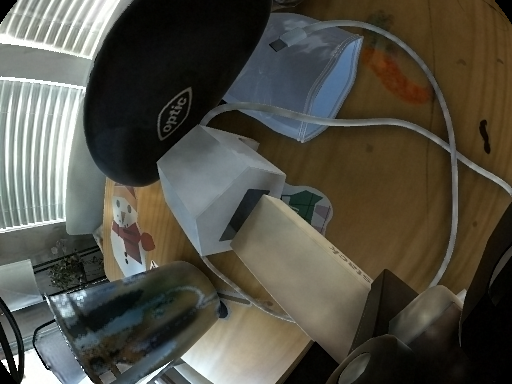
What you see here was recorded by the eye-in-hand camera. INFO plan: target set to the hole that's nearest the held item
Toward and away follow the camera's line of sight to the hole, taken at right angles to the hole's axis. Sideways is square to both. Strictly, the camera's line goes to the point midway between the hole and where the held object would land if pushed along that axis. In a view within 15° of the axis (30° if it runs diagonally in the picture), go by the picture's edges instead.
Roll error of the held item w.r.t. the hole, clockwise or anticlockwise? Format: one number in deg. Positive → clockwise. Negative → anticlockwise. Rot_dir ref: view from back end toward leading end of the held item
+7
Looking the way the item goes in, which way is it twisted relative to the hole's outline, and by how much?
Clockwise, 7°
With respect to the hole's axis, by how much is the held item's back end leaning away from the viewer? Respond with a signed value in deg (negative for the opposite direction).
-5
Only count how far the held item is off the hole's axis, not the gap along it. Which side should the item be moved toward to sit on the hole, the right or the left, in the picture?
left
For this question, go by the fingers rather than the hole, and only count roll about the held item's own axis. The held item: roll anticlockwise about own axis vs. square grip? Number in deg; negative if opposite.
-8
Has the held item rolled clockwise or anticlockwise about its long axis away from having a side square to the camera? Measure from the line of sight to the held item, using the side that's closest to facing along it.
anticlockwise
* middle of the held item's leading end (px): (254, 221)
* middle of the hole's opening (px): (244, 216)
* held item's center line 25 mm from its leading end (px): (298, 266)
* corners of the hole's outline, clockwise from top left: (248, 188), (270, 190), (241, 237), (218, 241)
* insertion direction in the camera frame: [-0.63, -0.58, 0.52]
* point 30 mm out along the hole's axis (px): (297, 270)
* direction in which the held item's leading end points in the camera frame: [-0.60, -0.54, 0.59]
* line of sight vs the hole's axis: 61 degrees
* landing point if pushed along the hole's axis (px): (247, 214)
